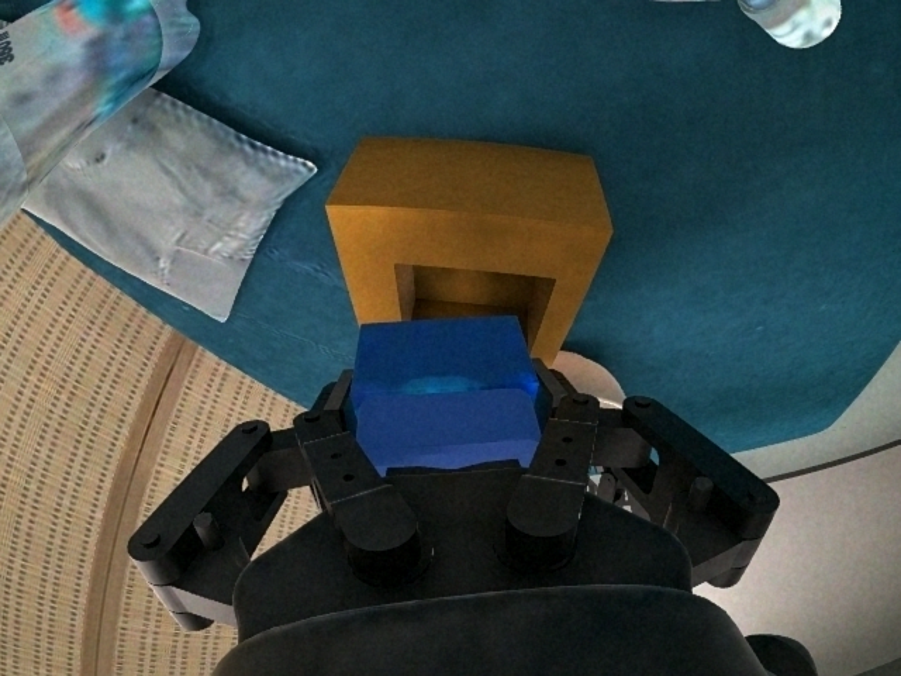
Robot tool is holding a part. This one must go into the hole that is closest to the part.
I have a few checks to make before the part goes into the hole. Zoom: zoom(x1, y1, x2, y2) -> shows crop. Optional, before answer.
zoom(300, 180, 630, 510)
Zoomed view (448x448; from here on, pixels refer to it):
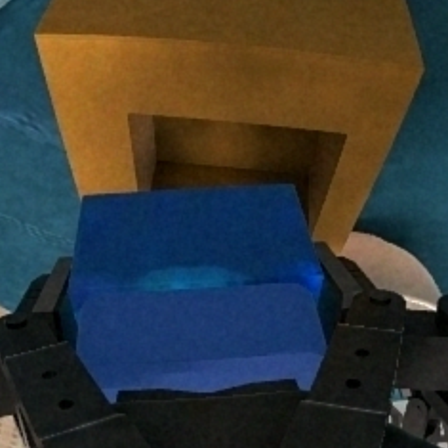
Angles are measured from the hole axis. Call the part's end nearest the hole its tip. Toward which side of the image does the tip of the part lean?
Left
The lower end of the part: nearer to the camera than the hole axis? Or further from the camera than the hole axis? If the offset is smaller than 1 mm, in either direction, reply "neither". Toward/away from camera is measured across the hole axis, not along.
Further
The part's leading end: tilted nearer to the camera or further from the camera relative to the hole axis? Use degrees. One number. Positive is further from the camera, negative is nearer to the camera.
+18.6
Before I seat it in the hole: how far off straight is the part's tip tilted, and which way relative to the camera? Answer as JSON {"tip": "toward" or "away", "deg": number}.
{"tip": "away", "deg": 18.6}
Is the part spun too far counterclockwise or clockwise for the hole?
Counterclockwise
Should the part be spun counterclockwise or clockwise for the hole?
Clockwise
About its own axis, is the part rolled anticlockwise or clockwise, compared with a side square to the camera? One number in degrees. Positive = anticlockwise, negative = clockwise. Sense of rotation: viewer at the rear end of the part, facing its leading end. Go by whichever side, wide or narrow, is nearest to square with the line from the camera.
-1.5
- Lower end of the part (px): (191, 266)
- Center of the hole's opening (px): (231, 187)
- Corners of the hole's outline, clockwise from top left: (126, 112), (348, 134), (308, 244), (143, 228)
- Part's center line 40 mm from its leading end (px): (199, 368)
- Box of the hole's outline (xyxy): [126, 112, 348, 244]
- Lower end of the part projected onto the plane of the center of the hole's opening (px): (200, 194)
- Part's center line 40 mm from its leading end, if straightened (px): (176, 385)
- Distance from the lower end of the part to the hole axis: 12.0 mm
